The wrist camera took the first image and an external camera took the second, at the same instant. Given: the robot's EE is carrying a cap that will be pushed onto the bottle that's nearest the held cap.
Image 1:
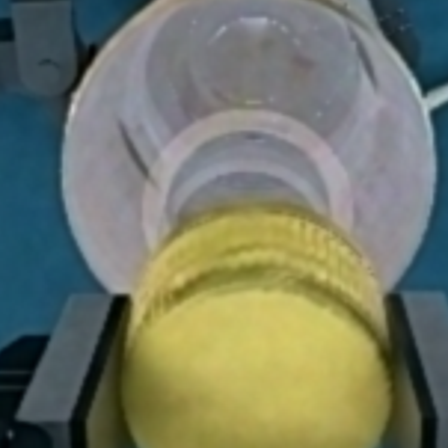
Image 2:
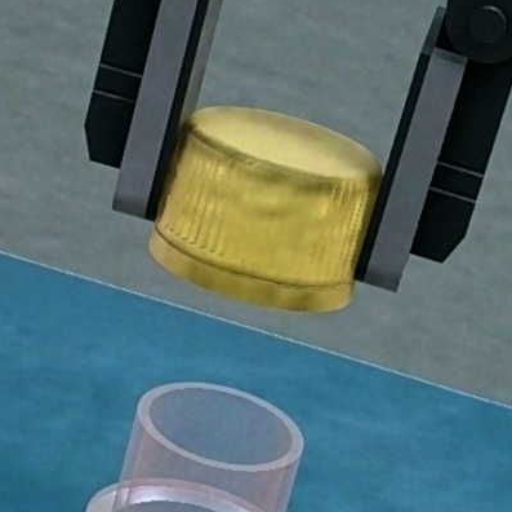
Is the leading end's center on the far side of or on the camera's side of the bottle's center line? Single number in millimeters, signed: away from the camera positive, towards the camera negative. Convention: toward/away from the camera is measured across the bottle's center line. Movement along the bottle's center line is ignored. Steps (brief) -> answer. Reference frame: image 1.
Image 1: leading end at (258, 315), bottle at (246, 247)
Image 2: leading end at (250, 270), bottle at (221, 425)
Let g be the gap along the axis, d the offset away from image 1's camera, and s the offset to the right in image 1
s ≈ 2.1 mm
In image 1 it looks 8.2 mm out along the axis: 0.26 g + 0.97 d - 0.02 s = 8.2
In image 2 it looks 22.9 mm out along the axis: 0.88 g + 0.47 d + 0.05 s = 22.9
Solving: g = 24.9 mm, d = 1.8 mm
Answer: 1.8
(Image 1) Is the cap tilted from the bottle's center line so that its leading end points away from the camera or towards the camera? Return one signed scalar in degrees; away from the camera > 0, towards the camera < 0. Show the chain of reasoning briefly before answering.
Leading end at (258, 315)
20 mm back along its center line: (258, 398)
If it were straight, that would be at (256, 373)
The difference has a component of 25.4 px away from the camera
At about 8.73 px/mm, that's 25.4 / 8.73 = 2.9 mm
Its back end leans asin(2.9 / 20) = 8° that way, so its leading end points towards the camera
Answer: -8
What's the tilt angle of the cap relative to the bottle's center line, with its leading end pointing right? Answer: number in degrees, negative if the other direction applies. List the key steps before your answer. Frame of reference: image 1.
Leading end at (258, 315)
20 mm back along its center line: (258, 398)
If it were straight, that would be at (256, 373)
The difference has a component of 3.4 px right
At about 9.27 px/mm, that's 3.4 / 9.27 = 0.4 mm
Its back end leans asin(0.4 / 20) = 1° that way, so its leading end points left
Answer: -1
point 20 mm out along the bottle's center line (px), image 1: (243, 289)
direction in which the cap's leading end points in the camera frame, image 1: [-0.04, -0.37, 0.93]
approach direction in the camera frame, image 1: [-0.03, -0.23, 0.97]
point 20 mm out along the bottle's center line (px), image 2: (253, 308)
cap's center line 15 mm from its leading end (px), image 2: (276, 174)
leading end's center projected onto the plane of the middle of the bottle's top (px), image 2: (210, 415)
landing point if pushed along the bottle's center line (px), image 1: (260, 260)
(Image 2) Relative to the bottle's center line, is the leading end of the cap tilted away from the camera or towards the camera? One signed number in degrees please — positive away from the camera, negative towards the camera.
-8
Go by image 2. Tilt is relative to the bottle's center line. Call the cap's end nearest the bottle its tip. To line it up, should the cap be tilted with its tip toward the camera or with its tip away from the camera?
Tilt it 8° with its tip away from the camera.
